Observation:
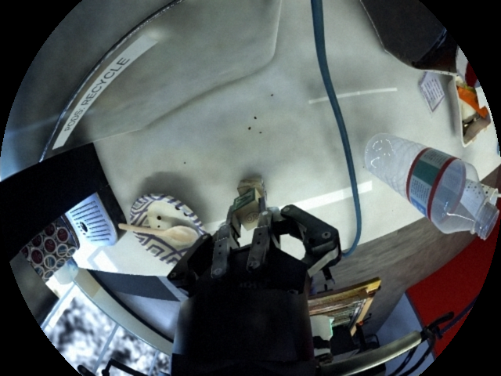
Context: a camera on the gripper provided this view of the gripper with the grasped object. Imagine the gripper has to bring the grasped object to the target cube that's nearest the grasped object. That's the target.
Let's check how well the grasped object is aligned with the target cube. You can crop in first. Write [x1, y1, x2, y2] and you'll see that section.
[200, 170, 300, 270]
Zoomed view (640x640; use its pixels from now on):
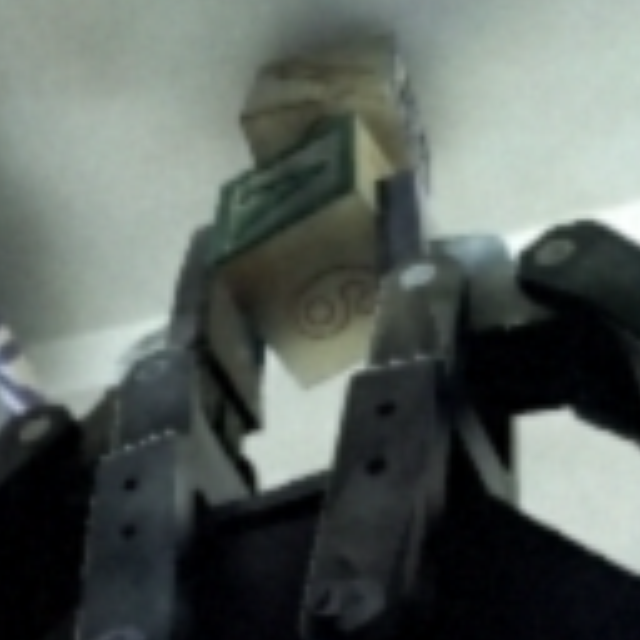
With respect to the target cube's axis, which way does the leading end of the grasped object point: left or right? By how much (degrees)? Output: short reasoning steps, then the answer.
Leading end at (328,209)
20 mm back along its center line: (326,264)
If it were straight, that would be at (319,263)
The difference has a component of 6.6 px right
At about 5.75 px/mm, that's 6.6 / 5.75 = 1.1 mm
Its back end leans asin(1.1 / 20) = 3° that way, so its leading end points left
Final answer: 3° left
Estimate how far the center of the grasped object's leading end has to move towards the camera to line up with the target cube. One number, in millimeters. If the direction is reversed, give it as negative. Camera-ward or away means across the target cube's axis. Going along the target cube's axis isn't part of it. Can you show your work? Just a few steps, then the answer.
Leading end at (328,209), target cube at (336,169)
Gap along the axis ≈ 5.4 mm
Pushed straight on, it lands at (330,196)
Its miss has a component of 26.9 px away from the camera
Scale that way ≈ 4.61 px/mm
Offset = 26.9 / 4.61 = 5.8 mm
Final answer: 5.8
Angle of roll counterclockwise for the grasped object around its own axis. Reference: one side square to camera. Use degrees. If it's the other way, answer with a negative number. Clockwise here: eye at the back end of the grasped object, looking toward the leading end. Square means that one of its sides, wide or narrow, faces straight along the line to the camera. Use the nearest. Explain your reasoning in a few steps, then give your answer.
Across its leading end, its midline runs from (263,243) to (395,173)
Square to the camera, that would run from (251,205) to (406,212)
So it's rolled about 34° counterclockwise
Final answer: 34
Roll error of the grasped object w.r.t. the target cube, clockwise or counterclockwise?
Counterclockwise
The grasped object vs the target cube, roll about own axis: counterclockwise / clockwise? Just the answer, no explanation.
Counterclockwise
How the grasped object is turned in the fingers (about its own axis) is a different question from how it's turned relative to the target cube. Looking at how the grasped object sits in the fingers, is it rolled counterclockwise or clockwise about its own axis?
Counterclockwise
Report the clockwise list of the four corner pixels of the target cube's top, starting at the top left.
(237,116), (392,79), (432,221), (284,252)
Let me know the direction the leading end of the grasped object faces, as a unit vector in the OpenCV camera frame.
[0.02, -0.41, 0.91]
